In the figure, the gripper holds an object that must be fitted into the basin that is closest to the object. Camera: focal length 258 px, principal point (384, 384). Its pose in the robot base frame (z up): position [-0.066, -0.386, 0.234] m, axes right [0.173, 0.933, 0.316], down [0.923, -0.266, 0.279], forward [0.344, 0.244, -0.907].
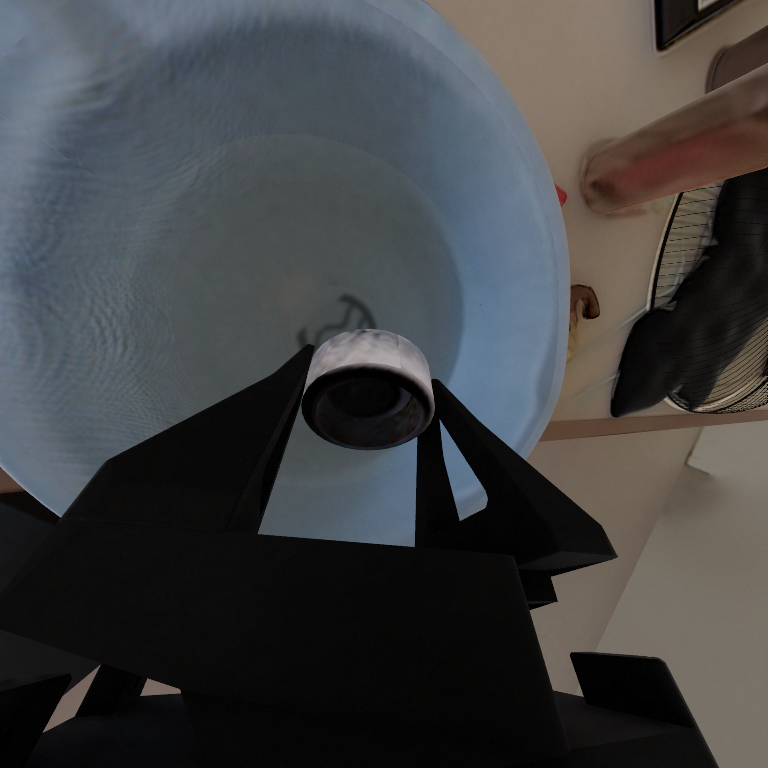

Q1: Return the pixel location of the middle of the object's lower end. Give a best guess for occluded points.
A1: (369, 381)
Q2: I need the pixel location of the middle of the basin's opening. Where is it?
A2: (352, 352)
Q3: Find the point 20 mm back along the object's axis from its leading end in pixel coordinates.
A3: (368, 414)
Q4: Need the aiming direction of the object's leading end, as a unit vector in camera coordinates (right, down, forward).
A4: [-0.03, -0.69, 0.73]
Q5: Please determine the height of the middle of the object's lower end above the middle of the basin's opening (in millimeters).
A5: 20 mm
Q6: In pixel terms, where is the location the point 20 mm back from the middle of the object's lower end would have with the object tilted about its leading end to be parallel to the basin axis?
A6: (383, 394)
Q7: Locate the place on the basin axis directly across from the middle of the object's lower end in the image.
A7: (361, 359)
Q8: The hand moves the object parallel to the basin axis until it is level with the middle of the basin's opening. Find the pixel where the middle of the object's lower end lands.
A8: (359, 370)
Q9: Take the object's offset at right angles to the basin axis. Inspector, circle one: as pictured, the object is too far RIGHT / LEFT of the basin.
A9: Right
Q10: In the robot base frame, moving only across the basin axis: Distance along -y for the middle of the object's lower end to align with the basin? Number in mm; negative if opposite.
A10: 1
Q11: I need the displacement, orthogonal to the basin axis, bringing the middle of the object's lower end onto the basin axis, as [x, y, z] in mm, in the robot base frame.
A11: [-10.8, -1.5, 0.0]
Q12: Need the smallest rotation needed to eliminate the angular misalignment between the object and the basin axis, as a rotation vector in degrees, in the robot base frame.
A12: [-20, -23, 0]
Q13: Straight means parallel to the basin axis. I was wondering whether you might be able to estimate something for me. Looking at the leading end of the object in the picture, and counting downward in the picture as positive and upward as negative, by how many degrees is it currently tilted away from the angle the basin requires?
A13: -26°
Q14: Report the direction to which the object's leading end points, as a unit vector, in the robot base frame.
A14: [-0.39, 0.33, -0.86]
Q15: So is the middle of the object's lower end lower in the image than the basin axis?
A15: Yes
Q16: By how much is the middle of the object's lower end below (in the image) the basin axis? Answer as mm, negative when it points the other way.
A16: 10
